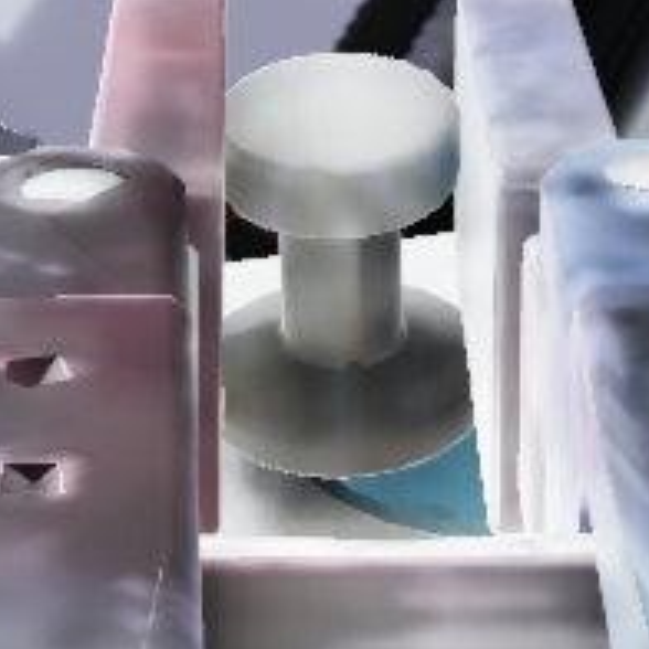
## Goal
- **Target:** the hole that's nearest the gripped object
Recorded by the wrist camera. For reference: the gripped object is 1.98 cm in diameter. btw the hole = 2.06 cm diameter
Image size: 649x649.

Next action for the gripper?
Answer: Tilt the gripped object's rear end 11° right, pivoting on its leading end. Move the gripped object 6 mm right and 5 mm to the far side. Then guide it straight in.
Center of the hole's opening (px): x=434, y=425
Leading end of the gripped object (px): x=345, y=393
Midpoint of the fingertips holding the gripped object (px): x=344, y=126
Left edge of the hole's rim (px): x=288, y=392
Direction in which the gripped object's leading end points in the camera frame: [0.01, 0.92, 0.39]
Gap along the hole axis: 4 mm
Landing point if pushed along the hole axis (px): x=334, y=442
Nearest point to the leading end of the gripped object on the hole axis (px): x=445, y=378
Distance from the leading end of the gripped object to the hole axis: 8 mm
